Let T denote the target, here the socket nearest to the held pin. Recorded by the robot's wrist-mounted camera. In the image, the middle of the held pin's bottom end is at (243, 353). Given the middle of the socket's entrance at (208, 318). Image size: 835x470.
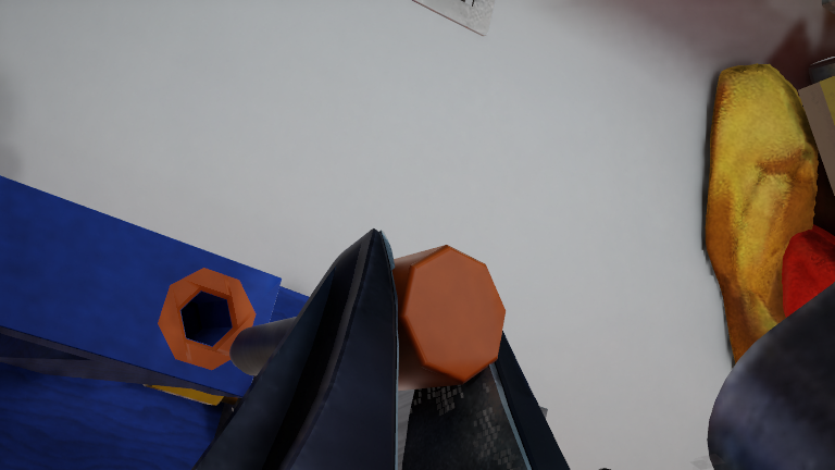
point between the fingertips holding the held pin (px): (406, 284)
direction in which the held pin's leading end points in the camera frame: [-0.61, 0.18, 0.77]
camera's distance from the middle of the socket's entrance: 23.5 cm
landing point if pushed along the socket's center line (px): (199, 352)
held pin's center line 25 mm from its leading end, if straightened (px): (294, 353)
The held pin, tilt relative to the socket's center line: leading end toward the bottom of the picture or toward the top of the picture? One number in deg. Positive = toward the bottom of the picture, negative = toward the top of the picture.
+5
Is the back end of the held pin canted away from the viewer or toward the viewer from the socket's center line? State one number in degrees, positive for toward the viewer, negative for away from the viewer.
-6
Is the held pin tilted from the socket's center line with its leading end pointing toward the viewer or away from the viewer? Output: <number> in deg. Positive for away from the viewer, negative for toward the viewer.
-6
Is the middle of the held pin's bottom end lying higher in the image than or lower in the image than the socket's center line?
lower
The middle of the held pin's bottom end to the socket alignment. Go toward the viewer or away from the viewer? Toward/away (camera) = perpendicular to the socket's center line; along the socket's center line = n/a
away
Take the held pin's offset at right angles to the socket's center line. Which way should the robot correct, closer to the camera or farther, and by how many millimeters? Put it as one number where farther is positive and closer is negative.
+2.1 mm
